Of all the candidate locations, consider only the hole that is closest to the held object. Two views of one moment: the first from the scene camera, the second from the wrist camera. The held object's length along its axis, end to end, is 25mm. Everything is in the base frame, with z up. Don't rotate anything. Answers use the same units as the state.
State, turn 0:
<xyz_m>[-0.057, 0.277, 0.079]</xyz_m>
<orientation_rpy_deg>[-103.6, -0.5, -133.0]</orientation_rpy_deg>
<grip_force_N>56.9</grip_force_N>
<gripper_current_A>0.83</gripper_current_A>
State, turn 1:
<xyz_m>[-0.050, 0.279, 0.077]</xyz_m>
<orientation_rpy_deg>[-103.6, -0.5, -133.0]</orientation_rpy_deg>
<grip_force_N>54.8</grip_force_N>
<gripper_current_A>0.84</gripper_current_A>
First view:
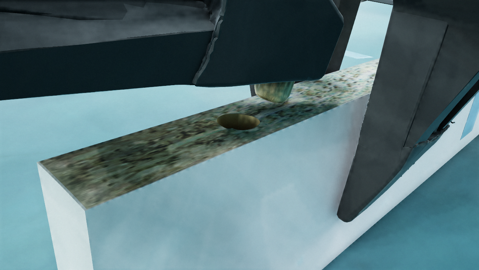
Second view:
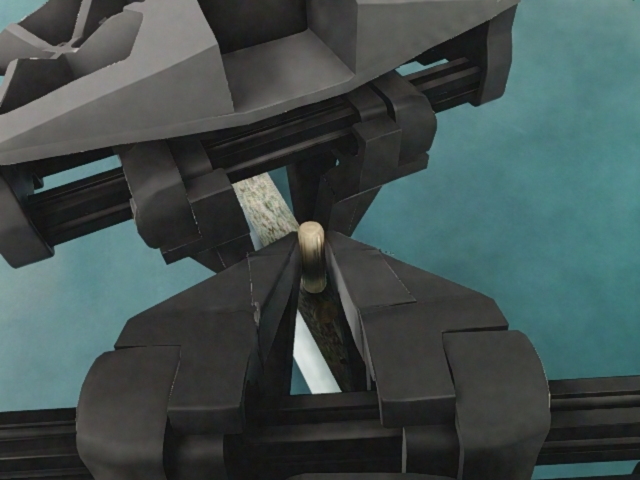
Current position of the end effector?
[-0.050, 0.279, 0.077]
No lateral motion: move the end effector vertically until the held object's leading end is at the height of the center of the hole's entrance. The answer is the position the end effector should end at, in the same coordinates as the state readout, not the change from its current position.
[-0.050, 0.279, 0.074]
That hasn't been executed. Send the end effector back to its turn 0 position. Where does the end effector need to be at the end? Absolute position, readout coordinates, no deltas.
[-0.057, 0.277, 0.079]
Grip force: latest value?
54.8 N
